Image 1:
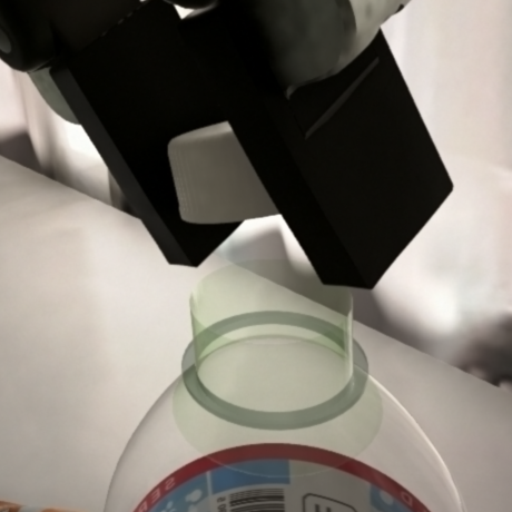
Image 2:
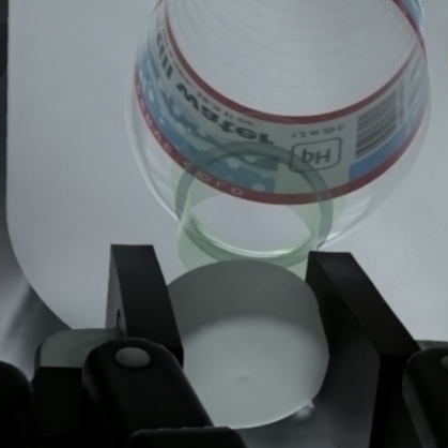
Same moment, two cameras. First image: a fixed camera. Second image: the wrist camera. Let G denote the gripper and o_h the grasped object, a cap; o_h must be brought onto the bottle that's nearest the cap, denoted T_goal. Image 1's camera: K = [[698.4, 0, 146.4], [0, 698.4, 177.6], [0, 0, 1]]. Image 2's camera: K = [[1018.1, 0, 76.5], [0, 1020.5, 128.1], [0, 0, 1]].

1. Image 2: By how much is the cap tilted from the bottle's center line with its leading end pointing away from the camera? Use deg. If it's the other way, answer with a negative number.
-3
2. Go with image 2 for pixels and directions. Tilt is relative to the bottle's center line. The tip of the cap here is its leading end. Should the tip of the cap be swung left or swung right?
It should be swung right.
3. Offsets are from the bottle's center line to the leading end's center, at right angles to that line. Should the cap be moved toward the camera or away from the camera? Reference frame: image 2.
toward the camera
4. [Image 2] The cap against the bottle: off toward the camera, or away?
away
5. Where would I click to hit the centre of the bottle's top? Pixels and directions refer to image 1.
[272, 359]
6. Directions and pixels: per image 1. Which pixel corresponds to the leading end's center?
[275, 196]
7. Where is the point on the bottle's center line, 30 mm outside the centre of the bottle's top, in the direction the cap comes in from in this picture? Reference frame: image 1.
[265, 179]
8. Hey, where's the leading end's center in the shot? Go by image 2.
[232, 321]
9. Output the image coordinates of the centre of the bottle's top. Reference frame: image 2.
[252, 211]
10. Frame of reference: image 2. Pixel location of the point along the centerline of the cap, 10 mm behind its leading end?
[241, 370]
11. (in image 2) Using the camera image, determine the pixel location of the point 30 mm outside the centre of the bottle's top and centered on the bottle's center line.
[229, 325]
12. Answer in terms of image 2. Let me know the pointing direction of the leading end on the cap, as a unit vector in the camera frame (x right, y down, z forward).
[-0.02, -0.60, 0.80]
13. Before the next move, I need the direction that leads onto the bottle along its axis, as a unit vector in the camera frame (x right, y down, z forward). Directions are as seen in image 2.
[0.26, -0.53, 0.81]
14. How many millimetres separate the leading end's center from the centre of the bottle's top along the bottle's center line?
26.6 mm
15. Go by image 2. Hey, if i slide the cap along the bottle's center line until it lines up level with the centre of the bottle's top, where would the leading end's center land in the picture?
[252, 221]
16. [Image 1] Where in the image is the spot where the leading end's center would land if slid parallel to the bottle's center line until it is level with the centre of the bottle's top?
[281, 352]
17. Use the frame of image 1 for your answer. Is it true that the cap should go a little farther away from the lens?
No
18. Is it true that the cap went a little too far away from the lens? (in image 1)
Yes
